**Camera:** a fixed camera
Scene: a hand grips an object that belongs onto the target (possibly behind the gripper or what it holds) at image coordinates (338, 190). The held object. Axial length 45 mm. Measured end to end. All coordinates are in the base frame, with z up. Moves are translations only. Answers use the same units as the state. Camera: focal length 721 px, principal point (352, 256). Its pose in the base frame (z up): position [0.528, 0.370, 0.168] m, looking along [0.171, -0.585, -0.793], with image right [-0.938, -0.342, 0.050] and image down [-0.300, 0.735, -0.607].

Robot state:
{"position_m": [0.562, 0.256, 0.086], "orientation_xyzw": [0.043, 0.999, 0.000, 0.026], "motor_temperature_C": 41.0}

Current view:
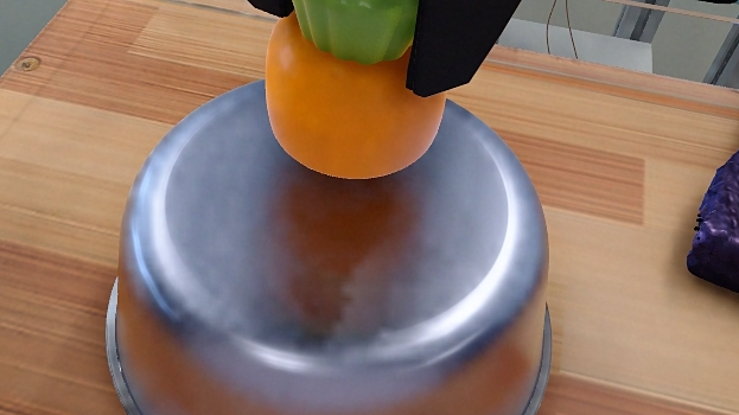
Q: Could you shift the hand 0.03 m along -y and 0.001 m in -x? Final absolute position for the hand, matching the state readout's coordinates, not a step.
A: [0.561, 0.226, 0.086]

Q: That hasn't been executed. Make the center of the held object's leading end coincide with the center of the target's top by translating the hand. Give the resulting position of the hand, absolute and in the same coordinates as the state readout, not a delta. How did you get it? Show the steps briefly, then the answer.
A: Now at [0.562, 0.256, 0.086]
Move by [-0.001, 0.010, -0.013]
x: 0.562 - 0.001 = 0.561
y: 0.256 + 0.010 = 0.266
z: 0.086 - 0.013 = 0.073
Final answer: [0.561, 0.266, 0.073]
